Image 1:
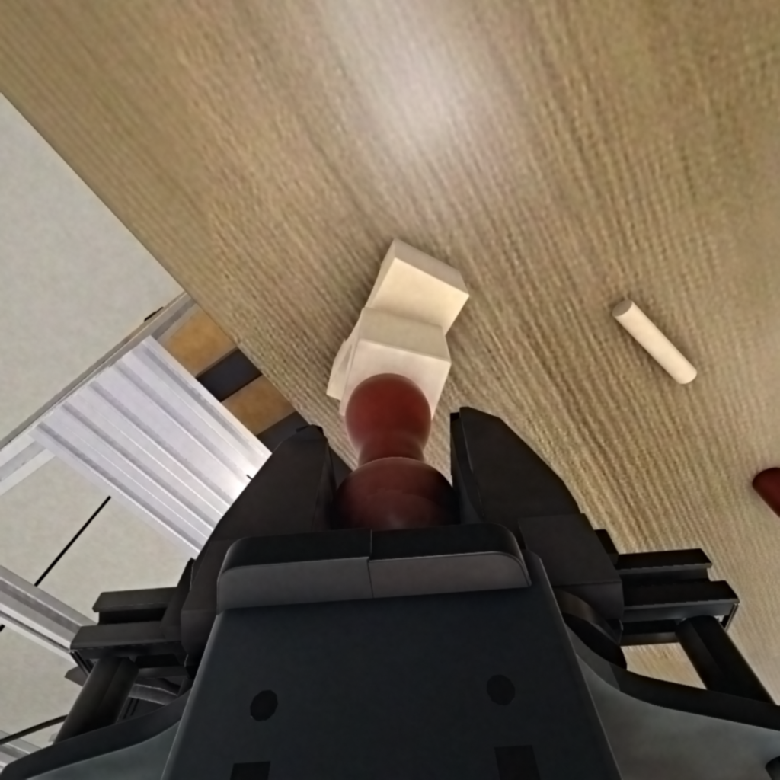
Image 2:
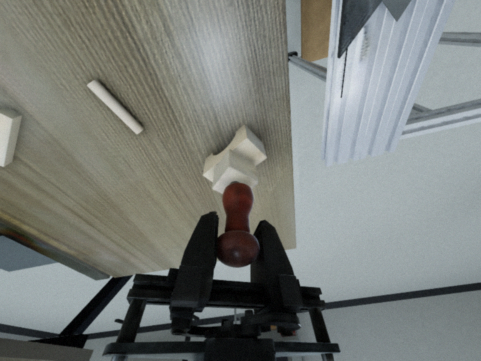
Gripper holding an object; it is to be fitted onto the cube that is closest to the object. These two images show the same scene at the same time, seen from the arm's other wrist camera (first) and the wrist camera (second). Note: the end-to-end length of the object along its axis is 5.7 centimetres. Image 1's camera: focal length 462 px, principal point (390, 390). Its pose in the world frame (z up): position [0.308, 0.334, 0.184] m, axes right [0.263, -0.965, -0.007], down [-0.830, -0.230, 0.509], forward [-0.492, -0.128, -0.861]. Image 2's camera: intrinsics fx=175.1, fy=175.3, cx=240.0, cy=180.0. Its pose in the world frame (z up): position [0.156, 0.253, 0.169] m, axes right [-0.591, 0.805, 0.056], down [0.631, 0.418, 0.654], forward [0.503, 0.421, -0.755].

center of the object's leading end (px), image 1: (387, 407)
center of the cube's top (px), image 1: (394, 390)
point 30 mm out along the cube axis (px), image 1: (394, 449)
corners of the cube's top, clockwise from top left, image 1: (357, 338), (455, 362), (426, 436), (337, 416)
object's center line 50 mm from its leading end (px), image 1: (396, 528)
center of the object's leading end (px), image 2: (238, 192)
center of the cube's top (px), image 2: (235, 186)
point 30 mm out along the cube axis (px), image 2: (236, 214)
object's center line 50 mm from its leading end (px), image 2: (236, 252)
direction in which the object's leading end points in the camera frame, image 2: [0.01, -0.68, 0.74]
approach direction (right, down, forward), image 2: [-0.06, -0.65, 0.75]
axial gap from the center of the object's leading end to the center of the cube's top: 0.8 cm
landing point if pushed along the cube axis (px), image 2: (237, 185)
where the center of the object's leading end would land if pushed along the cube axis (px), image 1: (387, 393)

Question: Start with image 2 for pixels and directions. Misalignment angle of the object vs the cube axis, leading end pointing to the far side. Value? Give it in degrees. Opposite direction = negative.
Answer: -1.6

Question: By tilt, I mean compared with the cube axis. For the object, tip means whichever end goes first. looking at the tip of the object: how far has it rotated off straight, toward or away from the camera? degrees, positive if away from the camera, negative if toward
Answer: -1.6°

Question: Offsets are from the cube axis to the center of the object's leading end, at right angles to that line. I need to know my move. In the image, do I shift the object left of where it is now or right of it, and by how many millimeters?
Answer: Left of it, 2 mm

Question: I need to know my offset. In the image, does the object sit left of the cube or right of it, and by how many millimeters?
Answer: Right of it, 2 mm

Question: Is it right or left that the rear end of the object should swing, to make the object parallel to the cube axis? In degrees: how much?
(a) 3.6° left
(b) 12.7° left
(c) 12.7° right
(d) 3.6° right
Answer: d
